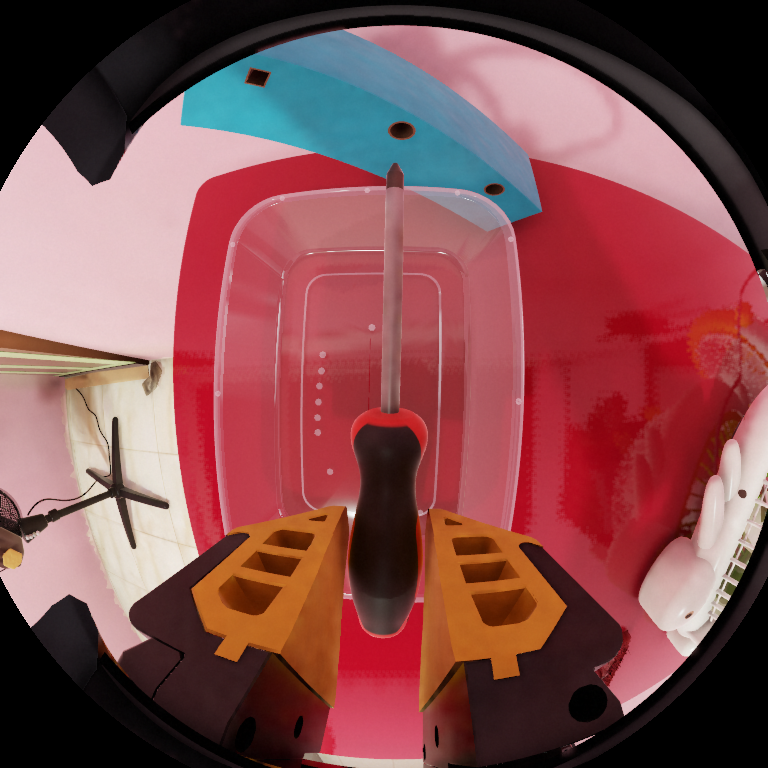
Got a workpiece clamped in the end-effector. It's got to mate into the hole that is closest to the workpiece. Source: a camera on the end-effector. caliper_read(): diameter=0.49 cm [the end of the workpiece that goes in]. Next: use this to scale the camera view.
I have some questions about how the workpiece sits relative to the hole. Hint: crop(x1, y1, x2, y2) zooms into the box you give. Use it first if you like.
crop(280, 50, 500, 270)
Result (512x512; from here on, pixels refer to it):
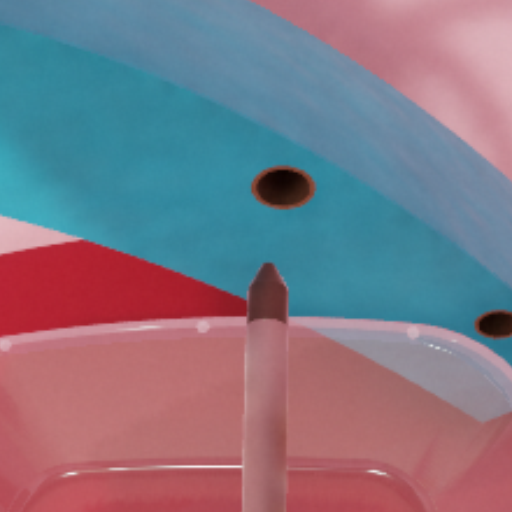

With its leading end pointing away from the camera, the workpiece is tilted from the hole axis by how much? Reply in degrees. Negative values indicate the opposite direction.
-10

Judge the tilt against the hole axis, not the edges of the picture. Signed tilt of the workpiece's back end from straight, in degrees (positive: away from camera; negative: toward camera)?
+10°

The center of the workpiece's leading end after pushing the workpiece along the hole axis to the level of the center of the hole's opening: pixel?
(269, 155)

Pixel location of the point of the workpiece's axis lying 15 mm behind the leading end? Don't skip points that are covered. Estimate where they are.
(266, 371)

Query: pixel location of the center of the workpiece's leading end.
(268, 264)

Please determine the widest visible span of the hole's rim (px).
54 px

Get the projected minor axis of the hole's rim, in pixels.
36 px

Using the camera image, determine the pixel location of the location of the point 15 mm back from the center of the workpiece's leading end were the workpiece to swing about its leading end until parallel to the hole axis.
(267, 359)

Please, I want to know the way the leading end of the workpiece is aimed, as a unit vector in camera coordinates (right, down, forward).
[0.02, -0.98, -0.17]

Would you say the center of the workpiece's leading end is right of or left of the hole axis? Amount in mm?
left, 1.9 mm

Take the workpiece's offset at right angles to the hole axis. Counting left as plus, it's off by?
1.9 mm

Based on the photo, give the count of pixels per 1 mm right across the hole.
7.1

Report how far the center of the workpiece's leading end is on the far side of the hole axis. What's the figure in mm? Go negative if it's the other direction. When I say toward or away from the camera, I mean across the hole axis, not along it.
-6.6

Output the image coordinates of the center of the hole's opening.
(283, 188)

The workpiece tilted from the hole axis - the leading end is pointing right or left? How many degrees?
0°
